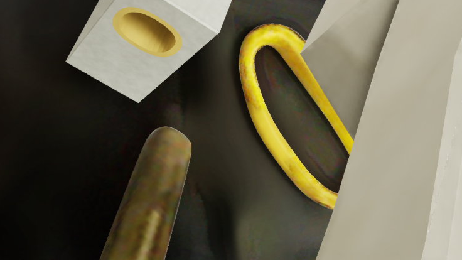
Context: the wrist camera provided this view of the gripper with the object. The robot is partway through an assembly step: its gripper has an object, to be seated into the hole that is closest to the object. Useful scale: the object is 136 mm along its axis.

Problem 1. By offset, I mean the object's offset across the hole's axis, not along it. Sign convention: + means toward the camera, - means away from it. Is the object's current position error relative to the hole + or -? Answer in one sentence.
The error is -.
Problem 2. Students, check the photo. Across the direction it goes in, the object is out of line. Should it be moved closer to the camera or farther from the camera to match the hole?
Closer
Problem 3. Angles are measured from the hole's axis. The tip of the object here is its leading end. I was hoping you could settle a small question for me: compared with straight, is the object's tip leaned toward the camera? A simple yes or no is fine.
No
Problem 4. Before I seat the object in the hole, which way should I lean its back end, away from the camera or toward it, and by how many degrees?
Away from the camera, by 14.4 degrees.
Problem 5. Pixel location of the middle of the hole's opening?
(147, 33)
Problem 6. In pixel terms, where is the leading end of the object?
(171, 138)
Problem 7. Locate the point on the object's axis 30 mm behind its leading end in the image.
(141, 231)
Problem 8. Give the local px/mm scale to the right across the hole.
3.6
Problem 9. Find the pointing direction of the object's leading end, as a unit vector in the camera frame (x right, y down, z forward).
[0.15, -0.64, 0.75]
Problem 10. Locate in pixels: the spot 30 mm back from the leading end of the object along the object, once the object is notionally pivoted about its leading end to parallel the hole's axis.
(130, 243)
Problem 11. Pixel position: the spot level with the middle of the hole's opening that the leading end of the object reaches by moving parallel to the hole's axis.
(201, 61)
